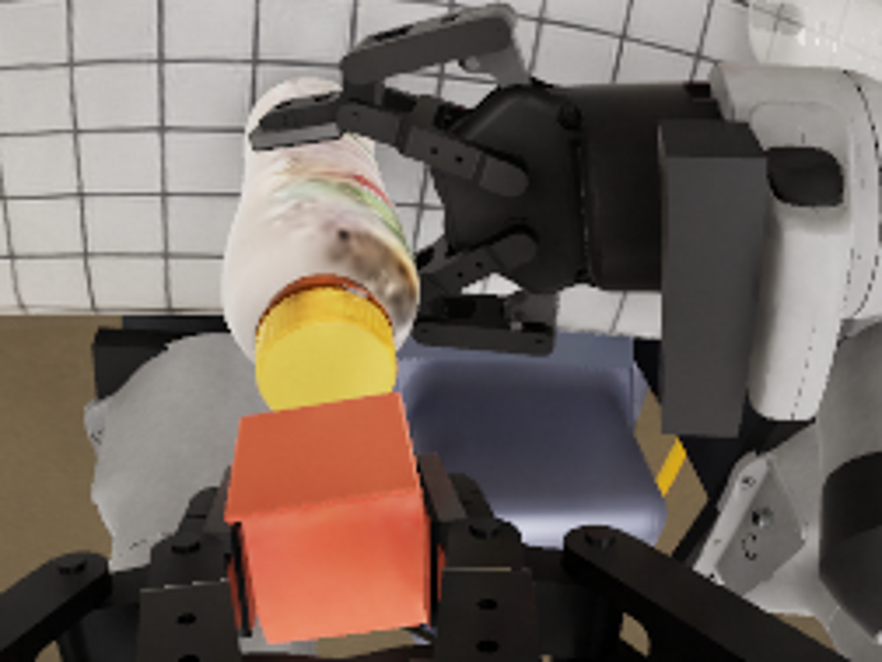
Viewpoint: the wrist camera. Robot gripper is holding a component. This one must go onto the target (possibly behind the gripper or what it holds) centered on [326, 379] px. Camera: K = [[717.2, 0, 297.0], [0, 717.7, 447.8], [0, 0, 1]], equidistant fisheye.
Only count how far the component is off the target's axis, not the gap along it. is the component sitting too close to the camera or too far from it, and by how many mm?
too close to the camera, 4 mm

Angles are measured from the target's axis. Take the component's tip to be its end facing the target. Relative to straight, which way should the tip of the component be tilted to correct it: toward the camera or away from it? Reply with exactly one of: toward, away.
toward

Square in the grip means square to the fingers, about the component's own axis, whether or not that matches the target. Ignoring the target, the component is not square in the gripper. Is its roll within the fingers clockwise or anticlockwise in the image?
Anticlockwise
